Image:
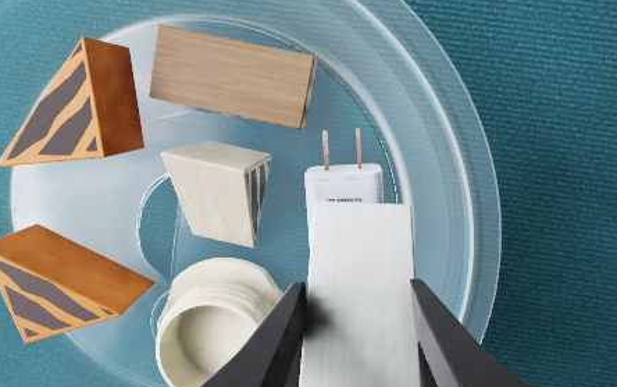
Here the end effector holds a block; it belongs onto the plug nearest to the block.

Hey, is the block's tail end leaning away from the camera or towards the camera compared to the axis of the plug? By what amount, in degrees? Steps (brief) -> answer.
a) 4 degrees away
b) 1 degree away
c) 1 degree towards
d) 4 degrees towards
Leading end at (359, 268)
30 mm back along its center line: (362, 332)
If it were straight, that would be at (361, 324)
The difference has a component of 8.3 px away from the camera
At about 4.13 px/mm, that's 8.3 / 4.13 = 2.0 mm
Its tail end leans asin(2.0 / 30) = 4° that way, so its leading end points towards the camera
Answer: a
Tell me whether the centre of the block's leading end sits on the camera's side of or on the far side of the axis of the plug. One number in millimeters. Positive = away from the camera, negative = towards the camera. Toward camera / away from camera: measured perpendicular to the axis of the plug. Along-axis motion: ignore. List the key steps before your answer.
Leading end at (359, 268), plug at (345, 230)
Gap along the axis ≈ 28.8 mm
Pushed straight on, it lands at (358, 235)
Its miss has a component of 5.3 px away from the camera
Scale that way ≈ 2.6 px/mm
Offset = 5.3 / 2.6 = 2.0 mm
Answer: 2.0
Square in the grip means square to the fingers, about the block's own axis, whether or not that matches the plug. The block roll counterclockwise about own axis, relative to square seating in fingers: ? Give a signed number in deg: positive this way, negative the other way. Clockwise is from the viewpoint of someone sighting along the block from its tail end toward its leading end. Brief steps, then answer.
Across its leading end, its midline runs from (313, 265) to (405, 270)
Square in the fingers, that would run from (313, 269) to (406, 266)
So it's rolled about 5° clockwise
Answer: -5
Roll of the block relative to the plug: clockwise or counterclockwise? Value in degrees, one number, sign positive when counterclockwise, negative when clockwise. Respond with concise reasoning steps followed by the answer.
Across its leading end, its midline runs from (313, 265) to (405, 270)
Matched to the plug, that would run from (313, 269) to (406, 266)
So it's rolled about 5° clockwise
Answer: -5
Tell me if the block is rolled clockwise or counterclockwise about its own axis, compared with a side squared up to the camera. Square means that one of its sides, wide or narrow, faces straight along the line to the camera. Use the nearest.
clockwise
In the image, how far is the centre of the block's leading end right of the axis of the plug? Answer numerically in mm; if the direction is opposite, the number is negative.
4.6
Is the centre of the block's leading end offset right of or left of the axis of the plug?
right
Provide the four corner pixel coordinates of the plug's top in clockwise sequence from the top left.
(306, 174), (378, 170), (383, 284), (314, 286)
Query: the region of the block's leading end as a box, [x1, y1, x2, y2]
[312, 199, 411, 332]
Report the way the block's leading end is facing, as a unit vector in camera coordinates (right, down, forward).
[0.05, -0.22, 0.97]
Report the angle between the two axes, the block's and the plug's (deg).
4 degrees
